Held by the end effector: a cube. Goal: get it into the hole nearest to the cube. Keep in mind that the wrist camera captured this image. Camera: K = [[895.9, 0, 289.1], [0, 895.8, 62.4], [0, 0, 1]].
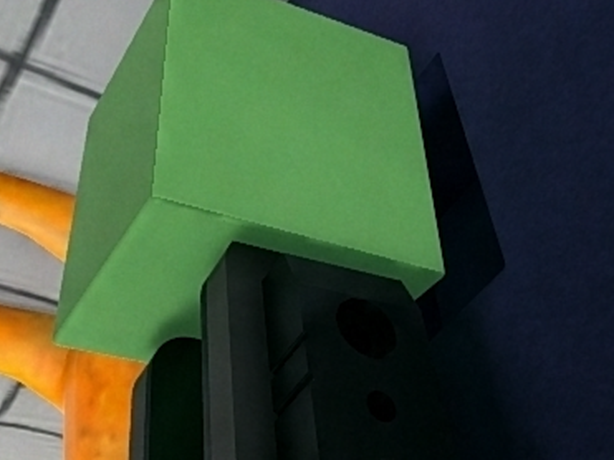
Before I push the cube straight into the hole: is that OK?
Not yet. Roll the cube 7° anticlockwise, as seen from its back end. Then push it straight in.
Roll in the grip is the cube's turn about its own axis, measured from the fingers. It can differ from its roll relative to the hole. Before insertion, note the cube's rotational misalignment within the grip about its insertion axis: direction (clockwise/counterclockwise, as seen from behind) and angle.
Clockwise, 6°
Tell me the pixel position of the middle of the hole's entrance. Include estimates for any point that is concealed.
(393, 230)
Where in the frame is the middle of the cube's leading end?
(357, 217)
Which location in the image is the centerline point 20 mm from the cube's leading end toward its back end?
(226, 181)
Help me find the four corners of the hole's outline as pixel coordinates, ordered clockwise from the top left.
(438, 50), (506, 266), (343, 424), (317, 205)
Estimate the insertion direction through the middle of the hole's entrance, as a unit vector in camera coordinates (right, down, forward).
[0.88, 0.32, 0.34]
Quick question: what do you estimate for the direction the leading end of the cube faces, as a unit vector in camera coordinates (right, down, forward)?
[0.89, 0.30, 0.35]
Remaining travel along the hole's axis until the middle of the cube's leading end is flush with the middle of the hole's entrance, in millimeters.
5.6 mm
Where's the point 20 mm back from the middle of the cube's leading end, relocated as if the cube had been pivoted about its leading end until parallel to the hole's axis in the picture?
(227, 177)
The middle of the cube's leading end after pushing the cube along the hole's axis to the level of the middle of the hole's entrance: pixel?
(390, 228)
